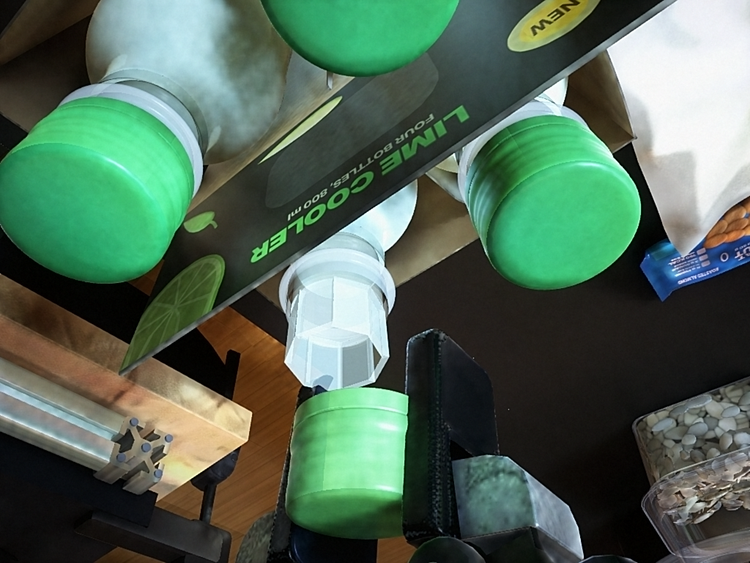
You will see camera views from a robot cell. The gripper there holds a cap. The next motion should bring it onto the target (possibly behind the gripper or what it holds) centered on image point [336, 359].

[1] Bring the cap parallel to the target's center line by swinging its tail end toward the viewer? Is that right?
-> Yes

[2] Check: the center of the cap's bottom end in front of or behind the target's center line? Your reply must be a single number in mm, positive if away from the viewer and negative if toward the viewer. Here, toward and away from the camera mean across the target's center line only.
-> 4.0

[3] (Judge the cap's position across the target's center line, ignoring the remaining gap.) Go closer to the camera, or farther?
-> Closer.
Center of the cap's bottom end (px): (364, 421)
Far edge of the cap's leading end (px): (364, 450)
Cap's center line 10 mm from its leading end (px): (362, 475)
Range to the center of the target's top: 10.6 cm
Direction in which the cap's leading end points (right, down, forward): [0.02, -0.75, 0.66]
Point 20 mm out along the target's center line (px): (335, 446)
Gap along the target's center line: 12.2 mm
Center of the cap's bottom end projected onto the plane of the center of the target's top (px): (362, 372)
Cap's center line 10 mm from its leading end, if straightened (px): (366, 470)
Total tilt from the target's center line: 11°
